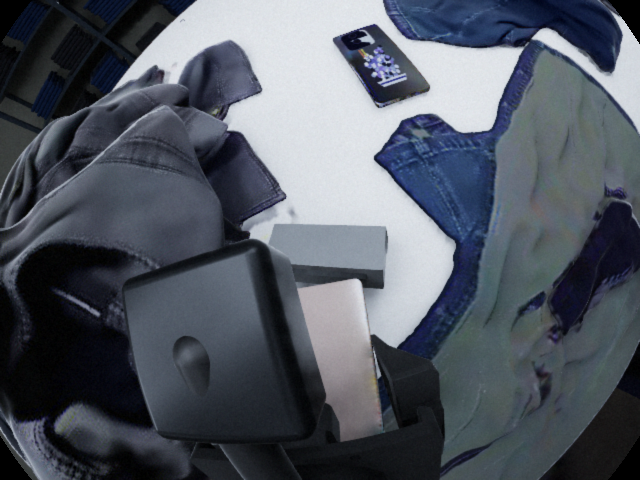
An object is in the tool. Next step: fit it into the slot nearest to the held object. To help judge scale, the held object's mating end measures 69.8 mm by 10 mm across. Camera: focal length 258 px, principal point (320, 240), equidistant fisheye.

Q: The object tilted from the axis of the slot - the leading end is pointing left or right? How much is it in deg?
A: 15 deg left
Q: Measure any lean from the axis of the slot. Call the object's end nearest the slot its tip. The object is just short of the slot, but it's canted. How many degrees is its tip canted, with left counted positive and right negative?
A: +15°
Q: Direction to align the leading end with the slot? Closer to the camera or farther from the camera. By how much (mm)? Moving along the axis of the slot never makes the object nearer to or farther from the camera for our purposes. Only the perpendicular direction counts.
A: Unclear from this view: probably between 2.0 mm closer and 8.0 mm farther. I'd look again from closer, or from another side.
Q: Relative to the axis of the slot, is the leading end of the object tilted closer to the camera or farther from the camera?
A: farther
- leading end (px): (318, 286)
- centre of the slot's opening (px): (323, 273)
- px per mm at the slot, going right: 1.2
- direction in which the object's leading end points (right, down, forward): [-0.09, -0.83, 0.55]
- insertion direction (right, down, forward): [0.18, -0.86, 0.47]
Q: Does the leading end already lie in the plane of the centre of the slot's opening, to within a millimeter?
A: no
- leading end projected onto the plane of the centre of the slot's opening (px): (321, 272)
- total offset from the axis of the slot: 2.7 mm
